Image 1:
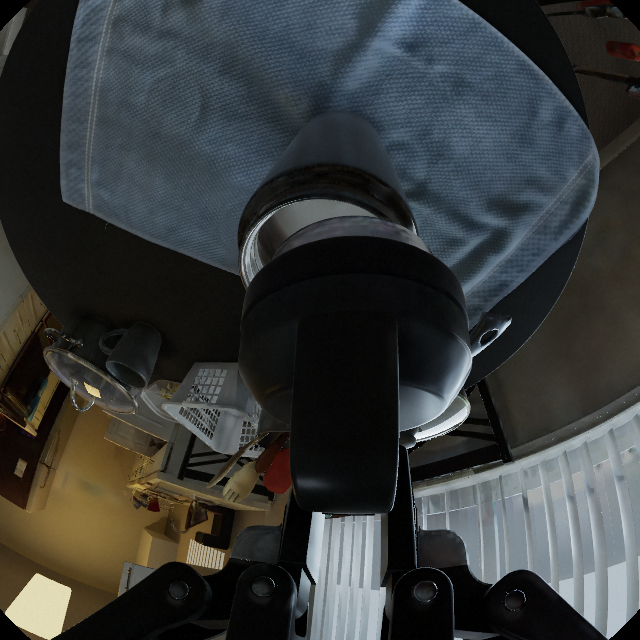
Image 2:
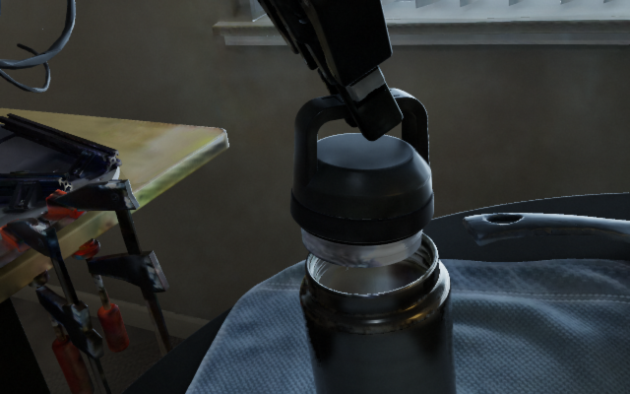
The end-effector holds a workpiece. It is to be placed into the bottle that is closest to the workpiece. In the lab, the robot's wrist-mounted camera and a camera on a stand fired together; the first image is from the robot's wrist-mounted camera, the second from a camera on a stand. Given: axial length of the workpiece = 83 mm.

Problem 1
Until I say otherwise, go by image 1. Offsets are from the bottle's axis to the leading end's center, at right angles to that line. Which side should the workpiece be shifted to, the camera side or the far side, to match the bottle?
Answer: The far side, 1.3 mm.

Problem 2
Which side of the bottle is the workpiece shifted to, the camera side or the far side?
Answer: The camera side, 1.3 mm.

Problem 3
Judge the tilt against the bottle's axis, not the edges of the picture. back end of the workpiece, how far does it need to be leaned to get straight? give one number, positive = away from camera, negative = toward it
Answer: -7.0°

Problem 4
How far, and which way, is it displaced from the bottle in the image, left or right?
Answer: 12.2 mm right

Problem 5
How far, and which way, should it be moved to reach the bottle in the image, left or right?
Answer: 12.2 mm left
